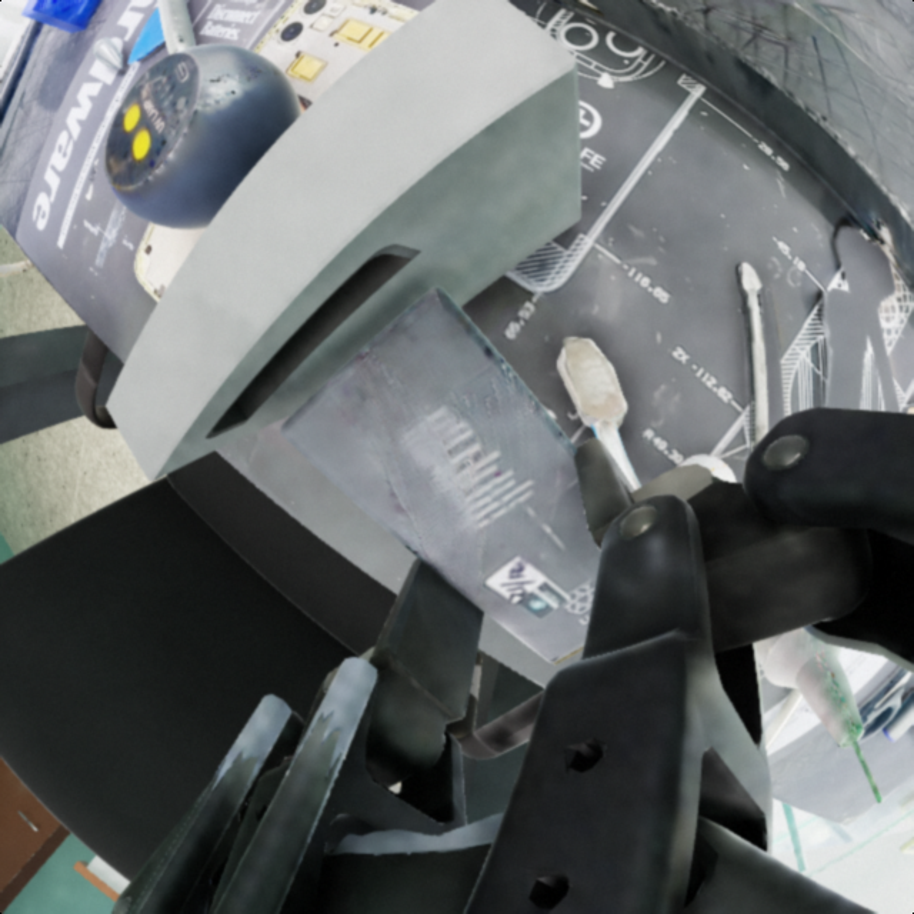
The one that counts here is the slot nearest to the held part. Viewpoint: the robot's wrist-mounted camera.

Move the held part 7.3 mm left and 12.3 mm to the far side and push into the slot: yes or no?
No. That move goes the wrong way. Tilt the held part's tail end 8.0° left and 11.9° to the near side, pivoting on its leading end. Roll it 12.0° counterclockwise, as seen from its tail end. Move the held part 7.3 mm left and 12.3 mm to the near side. Then slide it straight in.

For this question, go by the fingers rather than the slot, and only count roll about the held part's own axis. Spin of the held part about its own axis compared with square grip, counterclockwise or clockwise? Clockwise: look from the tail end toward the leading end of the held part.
clockwise

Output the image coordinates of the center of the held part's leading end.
[351, 355]

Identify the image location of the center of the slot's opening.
[296, 351]

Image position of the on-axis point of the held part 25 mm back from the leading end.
[439, 448]

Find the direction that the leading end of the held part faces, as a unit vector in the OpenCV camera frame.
[-0.65, -0.68, -0.33]

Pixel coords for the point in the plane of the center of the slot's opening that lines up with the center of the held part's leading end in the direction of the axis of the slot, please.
[340, 341]
